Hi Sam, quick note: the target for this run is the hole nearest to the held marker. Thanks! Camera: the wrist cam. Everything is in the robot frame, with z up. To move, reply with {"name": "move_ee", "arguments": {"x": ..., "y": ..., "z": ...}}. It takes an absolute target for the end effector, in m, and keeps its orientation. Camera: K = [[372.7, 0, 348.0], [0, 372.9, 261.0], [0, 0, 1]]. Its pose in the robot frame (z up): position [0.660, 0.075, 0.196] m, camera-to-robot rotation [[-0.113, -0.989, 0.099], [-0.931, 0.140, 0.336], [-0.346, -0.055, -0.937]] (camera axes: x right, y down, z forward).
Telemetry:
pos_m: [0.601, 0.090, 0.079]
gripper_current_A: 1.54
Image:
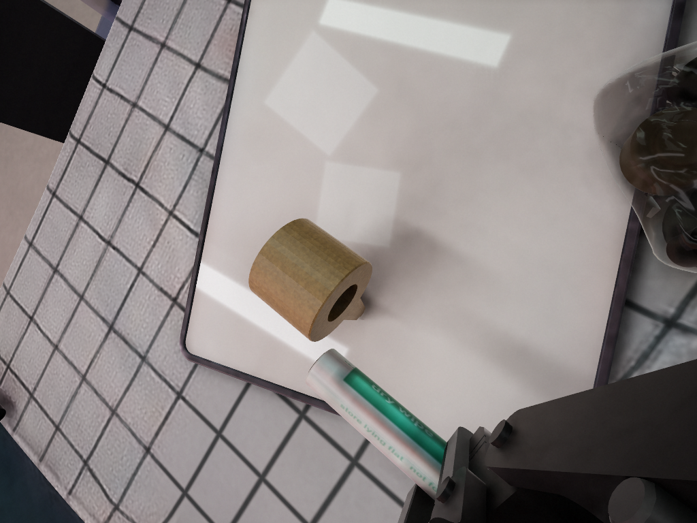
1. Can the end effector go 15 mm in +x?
{"name": "move_ee", "arguments": {"x": 0.616, "y": 0.090, "z": 0.079}}

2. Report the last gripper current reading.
1.54 A
